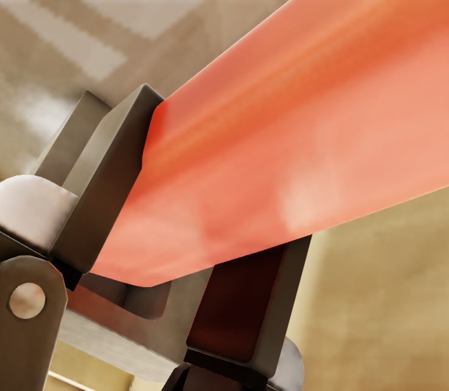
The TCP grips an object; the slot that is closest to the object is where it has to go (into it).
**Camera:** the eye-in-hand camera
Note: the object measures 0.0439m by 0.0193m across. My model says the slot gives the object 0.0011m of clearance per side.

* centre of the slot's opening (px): (112, 265)
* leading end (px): (103, 246)
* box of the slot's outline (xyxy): [43, 210, 171, 320]
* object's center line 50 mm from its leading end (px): (212, 186)
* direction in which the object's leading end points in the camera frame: [-0.54, 0.37, 0.76]
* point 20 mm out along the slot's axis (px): (147, 249)
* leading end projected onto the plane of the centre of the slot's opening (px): (103, 246)

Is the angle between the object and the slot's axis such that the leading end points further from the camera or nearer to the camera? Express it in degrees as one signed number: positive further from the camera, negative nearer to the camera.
-0.1

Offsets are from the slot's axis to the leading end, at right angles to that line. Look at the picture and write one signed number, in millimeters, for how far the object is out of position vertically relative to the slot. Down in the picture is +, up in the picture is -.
-7 mm

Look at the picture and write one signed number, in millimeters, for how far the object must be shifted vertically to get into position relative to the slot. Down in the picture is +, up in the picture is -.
+7 mm

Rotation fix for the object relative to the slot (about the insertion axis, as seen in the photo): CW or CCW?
CW

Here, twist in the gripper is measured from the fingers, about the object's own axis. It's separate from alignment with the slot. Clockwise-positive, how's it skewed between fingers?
-12.5°

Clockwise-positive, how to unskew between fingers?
+12.5°

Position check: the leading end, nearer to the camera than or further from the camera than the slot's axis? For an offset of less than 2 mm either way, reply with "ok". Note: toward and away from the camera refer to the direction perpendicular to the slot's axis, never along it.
ok
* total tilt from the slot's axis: 0.1°
